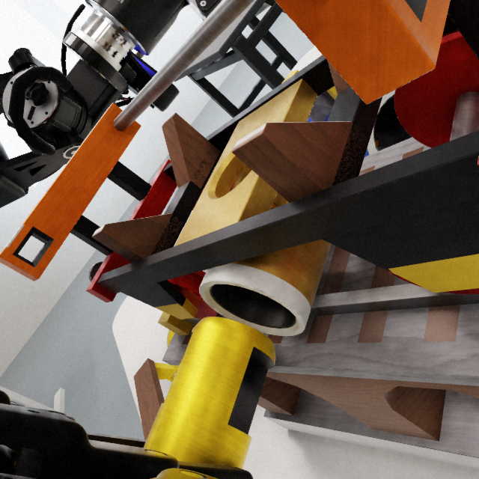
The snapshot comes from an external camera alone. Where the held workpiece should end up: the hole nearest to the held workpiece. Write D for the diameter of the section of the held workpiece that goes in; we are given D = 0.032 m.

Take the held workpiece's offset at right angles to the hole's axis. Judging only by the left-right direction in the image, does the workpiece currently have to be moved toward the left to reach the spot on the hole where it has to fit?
No

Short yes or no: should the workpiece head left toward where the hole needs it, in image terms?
No

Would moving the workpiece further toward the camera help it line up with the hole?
Yes

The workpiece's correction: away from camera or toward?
Toward the camera.

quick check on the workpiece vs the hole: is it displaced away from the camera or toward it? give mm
away from the camera, 5.7 mm
